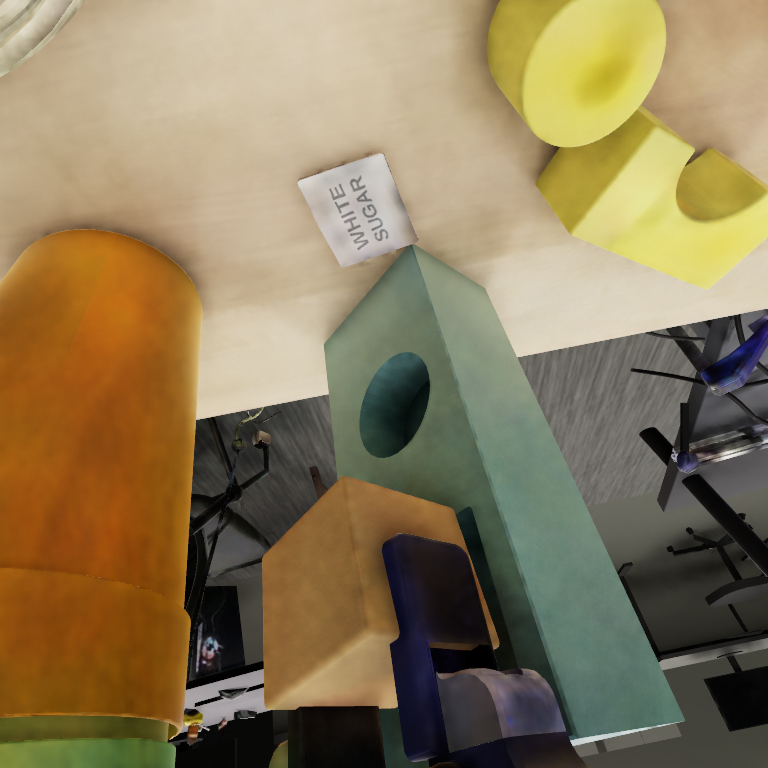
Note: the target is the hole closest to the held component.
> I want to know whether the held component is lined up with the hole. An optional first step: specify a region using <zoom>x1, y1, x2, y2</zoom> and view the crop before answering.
<zoom>230, 398, 600, 768</zoom>
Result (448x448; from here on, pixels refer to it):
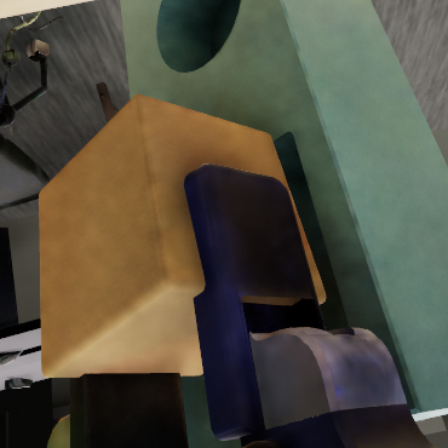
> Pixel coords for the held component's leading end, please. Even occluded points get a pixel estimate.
(237, 250)
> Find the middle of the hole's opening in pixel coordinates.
(248, 254)
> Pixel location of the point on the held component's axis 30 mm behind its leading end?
(120, 233)
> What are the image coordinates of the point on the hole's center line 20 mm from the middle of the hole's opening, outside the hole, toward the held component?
(174, 249)
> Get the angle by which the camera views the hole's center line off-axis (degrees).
46.0°
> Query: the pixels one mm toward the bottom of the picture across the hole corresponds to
5.1
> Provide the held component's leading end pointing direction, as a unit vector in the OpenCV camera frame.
[0.77, 0.35, 0.53]
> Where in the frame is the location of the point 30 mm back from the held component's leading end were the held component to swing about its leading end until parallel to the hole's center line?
(119, 241)
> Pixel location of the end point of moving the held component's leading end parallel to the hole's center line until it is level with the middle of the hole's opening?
(247, 251)
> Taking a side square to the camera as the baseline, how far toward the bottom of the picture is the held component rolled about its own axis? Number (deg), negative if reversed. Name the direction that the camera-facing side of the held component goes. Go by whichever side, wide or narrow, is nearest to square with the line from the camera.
-30.1
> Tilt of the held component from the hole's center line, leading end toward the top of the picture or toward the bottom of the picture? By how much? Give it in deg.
down, 2.6°
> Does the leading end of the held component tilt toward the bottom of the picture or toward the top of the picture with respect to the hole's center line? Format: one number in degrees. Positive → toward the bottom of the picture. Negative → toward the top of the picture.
+2.6
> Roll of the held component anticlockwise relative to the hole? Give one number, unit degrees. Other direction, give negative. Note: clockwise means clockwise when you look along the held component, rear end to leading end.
+6.8
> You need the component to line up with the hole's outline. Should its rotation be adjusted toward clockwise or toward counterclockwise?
It should be adjusted toward clockwise.
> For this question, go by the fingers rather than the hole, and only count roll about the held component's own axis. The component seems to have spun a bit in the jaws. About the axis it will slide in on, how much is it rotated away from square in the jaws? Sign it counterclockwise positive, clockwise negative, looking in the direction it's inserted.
6.2°
